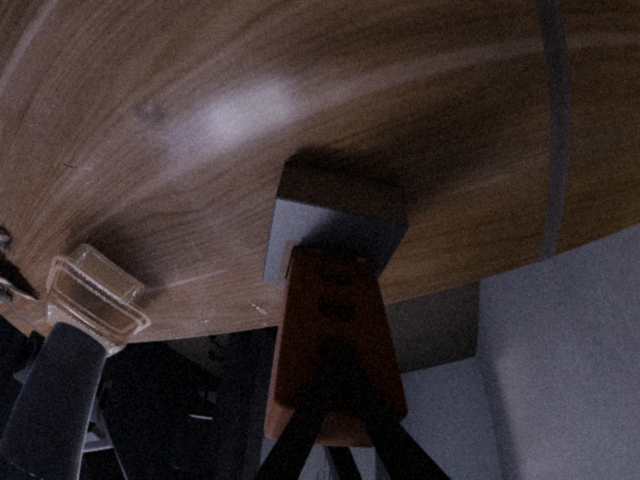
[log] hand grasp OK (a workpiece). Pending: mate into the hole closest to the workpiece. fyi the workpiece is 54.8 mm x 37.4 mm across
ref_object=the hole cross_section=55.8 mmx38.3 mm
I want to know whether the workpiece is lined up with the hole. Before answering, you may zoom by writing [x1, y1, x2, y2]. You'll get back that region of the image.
[160, 170, 470, 480]
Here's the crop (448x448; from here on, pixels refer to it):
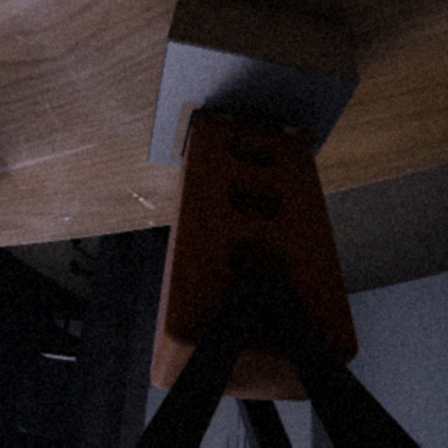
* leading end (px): [243, 155]
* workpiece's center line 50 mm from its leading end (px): [245, 232]
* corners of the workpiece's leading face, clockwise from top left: [196, 110], [308, 135], [283, 193], [180, 172]
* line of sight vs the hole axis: 49 degrees
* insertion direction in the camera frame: [0.04, -0.69, 0.72]
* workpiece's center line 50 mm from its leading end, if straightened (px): [240, 250]
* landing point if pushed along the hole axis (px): [243, 143]
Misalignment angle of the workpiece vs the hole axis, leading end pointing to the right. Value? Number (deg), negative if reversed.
-2
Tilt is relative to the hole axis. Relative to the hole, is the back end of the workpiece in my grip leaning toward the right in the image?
Yes
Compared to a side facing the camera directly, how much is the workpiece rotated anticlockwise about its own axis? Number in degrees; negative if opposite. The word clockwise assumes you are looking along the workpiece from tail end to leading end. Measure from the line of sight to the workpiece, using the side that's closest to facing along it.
-17
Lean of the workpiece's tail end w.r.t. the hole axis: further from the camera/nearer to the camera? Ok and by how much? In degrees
nearer, 14 degrees
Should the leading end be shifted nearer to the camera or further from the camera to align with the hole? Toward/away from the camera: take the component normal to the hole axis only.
further
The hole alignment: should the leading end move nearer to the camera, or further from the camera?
further
